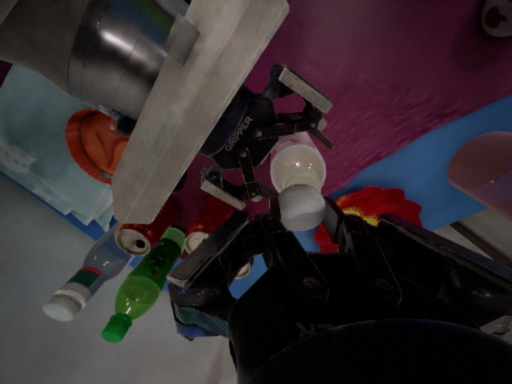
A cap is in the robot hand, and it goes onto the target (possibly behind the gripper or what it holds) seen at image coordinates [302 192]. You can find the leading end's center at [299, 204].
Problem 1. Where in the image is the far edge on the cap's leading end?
[304, 222]

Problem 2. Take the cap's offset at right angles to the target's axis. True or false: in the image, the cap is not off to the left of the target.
False

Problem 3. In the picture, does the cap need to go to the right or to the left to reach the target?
It needs to go to the right.

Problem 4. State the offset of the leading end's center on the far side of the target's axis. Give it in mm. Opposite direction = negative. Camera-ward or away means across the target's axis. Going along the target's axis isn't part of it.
-7.3

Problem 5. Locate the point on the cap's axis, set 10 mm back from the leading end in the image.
[300, 211]

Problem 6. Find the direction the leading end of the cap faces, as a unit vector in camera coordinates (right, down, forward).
[0.06, -0.47, 0.88]

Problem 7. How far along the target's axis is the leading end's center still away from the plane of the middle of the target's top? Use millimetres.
31.8 mm

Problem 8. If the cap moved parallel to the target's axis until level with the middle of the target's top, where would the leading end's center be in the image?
[294, 187]
